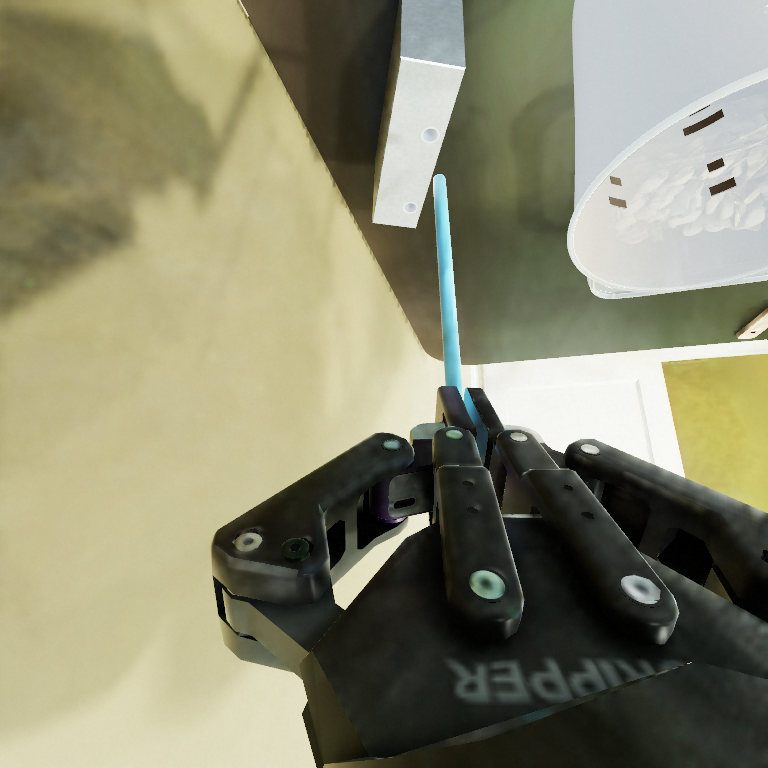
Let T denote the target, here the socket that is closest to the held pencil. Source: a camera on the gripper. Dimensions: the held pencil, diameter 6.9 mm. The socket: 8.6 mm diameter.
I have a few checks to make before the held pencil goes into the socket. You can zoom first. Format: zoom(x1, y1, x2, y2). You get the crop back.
zoom(370, 110, 490, 230)
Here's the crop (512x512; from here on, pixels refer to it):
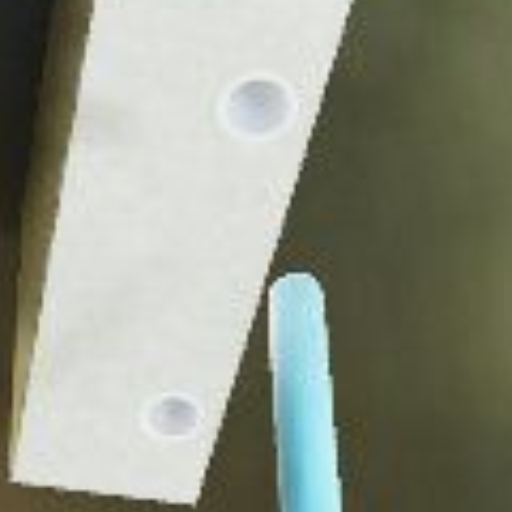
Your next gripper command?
Swing the held pencil's tail end 7.4° further from the camera, pivoting on its leading end. Move the held pencil 4.5 mm to the left and 4.5 mm nearer to the camera. Then slide it straight in.
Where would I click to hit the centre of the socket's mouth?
(257, 107)
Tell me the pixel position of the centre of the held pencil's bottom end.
(295, 294)
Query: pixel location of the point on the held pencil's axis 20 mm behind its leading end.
(302, 401)
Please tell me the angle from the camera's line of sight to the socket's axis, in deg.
40.2
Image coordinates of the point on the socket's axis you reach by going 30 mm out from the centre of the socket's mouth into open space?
(258, 283)
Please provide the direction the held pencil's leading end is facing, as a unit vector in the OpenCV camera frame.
[0.01, -0.88, 0.47]
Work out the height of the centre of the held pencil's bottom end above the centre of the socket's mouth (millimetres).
27.6
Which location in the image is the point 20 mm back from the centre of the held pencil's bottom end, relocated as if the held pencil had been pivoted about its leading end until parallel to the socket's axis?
(296, 417)
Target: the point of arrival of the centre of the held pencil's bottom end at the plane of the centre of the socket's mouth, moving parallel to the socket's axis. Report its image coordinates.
(292, 134)
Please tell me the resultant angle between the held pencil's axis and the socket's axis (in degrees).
7.6
